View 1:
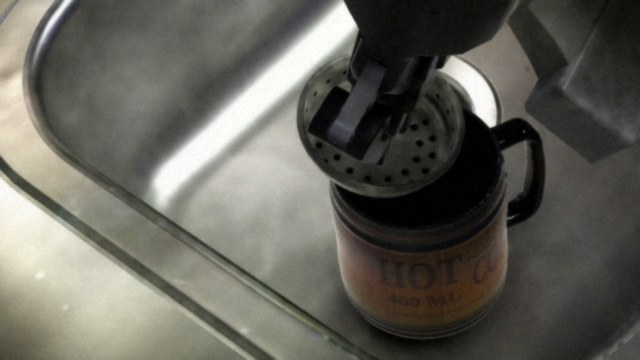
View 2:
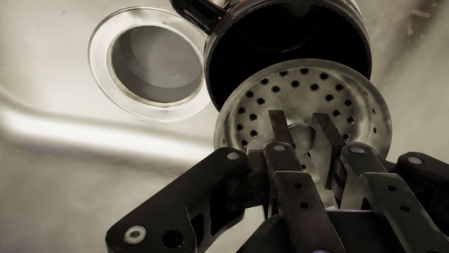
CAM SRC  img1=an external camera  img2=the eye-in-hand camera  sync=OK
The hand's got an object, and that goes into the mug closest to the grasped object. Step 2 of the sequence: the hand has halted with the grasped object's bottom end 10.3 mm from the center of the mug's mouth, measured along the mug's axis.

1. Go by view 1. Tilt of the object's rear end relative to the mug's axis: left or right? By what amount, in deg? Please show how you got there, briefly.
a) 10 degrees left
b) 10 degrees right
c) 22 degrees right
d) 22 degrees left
Leading end at (375, 142)
10 mm back along its center line: (378, 132)
If it were straight, that would be at (374, 130)
The difference has a component of 3.5 px right
At about 2.01 px/mm, that's 3.5 / 2.01 = 1.7 mm
Its rear end leans asin(1.7 / 10) = 10° that way, so its leading end points left
=> b
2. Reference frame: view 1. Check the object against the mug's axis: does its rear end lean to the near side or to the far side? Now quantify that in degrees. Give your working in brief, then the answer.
Leading end at (375, 142)
10 mm back along its center line: (378, 132)
If it were straight, that would be at (374, 130)
The difference has a component of 1.8 px to the near side
At about 1.56 px/mm, that's 1.8 / 1.56 = 1.2 mm
Its rear end leans asin(1.2 / 10) = 7° that way, so its leading end points to the far side
=> Near side, 7 degrees
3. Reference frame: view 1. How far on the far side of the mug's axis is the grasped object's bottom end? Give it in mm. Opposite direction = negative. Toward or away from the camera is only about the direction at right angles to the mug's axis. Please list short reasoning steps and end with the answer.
View 1: leading end at (375, 142), mug at (416, 161)
View 2: leading end at (294, 123), mug at (286, 80)
Let g be the gap along the axis, d the offset away from view 1's camera, and s the offset to the right in view 1
s ≈ -19.2 mm
In view 1 it looks 10.6 mm out along the axis: 0.61 g + 0.79 d + 0.02 s = 10.6
In view 2 it looks 0.4 mm across the axis (right is positive): -0.95 d - 0.31 s = 0.4
Solving: g = 10.4 mm, d = 5.8 mm
=> 5.8
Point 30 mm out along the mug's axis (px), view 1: (413, 123)
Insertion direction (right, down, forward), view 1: [0.11, 0.60, 0.80]
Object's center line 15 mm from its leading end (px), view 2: (298, 137)
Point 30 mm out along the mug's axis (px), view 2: (292, 118)
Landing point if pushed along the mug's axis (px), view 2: (292, 110)
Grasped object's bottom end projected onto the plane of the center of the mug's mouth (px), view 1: (377, 155)
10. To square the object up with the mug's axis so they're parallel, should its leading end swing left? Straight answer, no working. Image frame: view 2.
No
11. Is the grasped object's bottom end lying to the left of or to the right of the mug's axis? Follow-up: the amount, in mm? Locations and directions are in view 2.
Right, 0.4 mm
